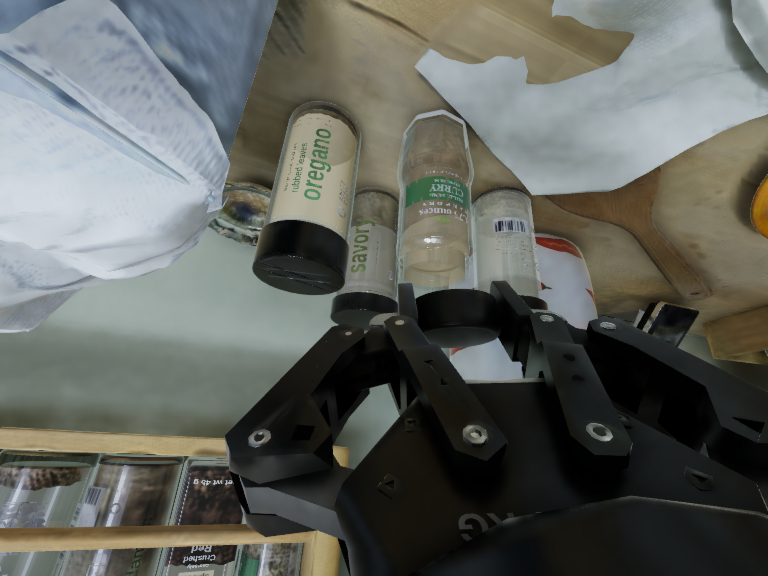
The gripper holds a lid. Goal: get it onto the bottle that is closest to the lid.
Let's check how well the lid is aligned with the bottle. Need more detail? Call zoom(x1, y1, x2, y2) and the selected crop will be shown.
zoom(360, 200, 550, 390)
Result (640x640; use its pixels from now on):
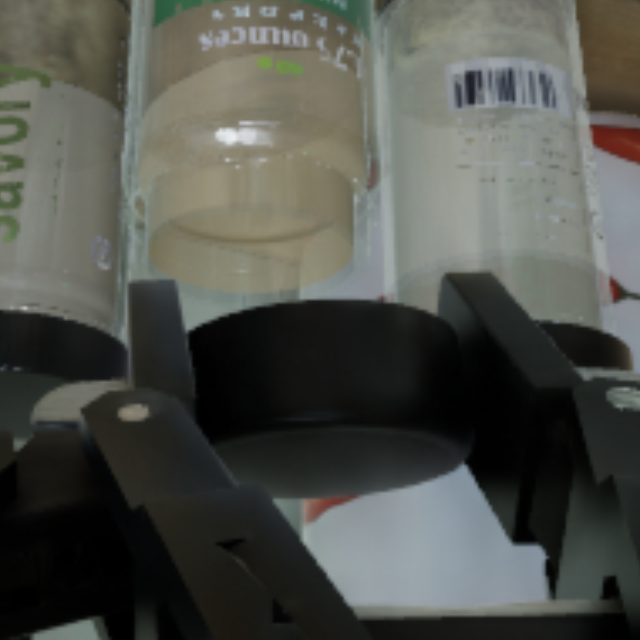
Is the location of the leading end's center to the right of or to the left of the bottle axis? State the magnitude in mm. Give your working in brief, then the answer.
Leading end at (309, 352), bottle at (249, 263)
Gap along the axis ≈ 18.5 mm
Pushed straight on, it lands at (308, 237)
Its miss has a component of 59.2 px right
Scale that way ≈ 6.61 px/mm
Offset = 59.2 / 6.61 = 9.0 mm
So: 9.0 mm right
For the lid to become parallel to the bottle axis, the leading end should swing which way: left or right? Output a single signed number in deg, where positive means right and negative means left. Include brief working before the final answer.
Leading end at (309, 352)
10 mm back along its center line: (315, 420)
If it were straight, that would be at (310, 419)
The difference has a component of 4.9 px right
At about 7.3 px/mm, that's 4.9 / 7.3 = 0.7 mm
Its rear end leans asin(0.7 / 10) = 4° that way, so its leading end points left
So: 4
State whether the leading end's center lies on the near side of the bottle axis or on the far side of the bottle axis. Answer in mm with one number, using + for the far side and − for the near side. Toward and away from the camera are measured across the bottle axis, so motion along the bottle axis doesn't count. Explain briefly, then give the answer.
Leading end at (309, 352), bottle at (249, 263)
Gap along the axis ≈ 18.5 mm
Pushed straight on, it lands at (308, 237)
Its miss has a component of 25.3 px to the near side
Scale that way ≈ 2.86 px/mm
Offset = 25.3 / 2.86 = 8.8 mm
So: -8.8
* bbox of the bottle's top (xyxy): [131, 207, 370, 309]
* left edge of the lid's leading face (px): (167, 360)
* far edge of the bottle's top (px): (251, 309)
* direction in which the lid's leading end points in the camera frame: [0.00, -0.92, 0.40]
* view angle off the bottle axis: 65°
